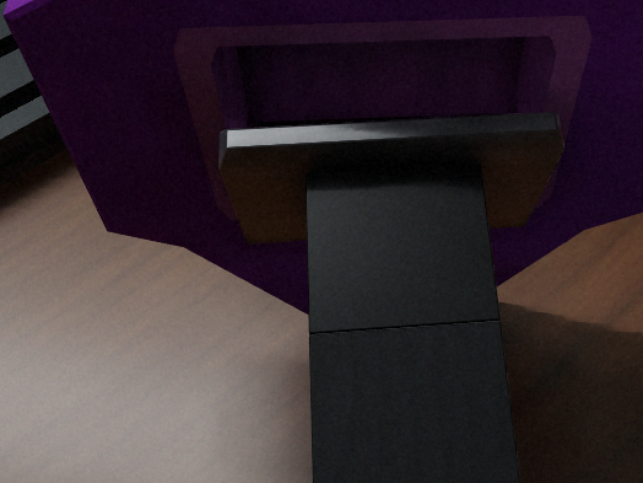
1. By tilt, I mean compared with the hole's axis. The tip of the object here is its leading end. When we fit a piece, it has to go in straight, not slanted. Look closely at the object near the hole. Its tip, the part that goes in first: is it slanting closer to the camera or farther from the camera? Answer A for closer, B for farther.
A
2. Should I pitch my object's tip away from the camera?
Yes.
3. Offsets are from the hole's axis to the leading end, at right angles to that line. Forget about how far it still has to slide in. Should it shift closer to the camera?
Yes
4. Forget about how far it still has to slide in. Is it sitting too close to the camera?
No
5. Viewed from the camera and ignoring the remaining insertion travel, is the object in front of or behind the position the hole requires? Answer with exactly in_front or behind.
behind
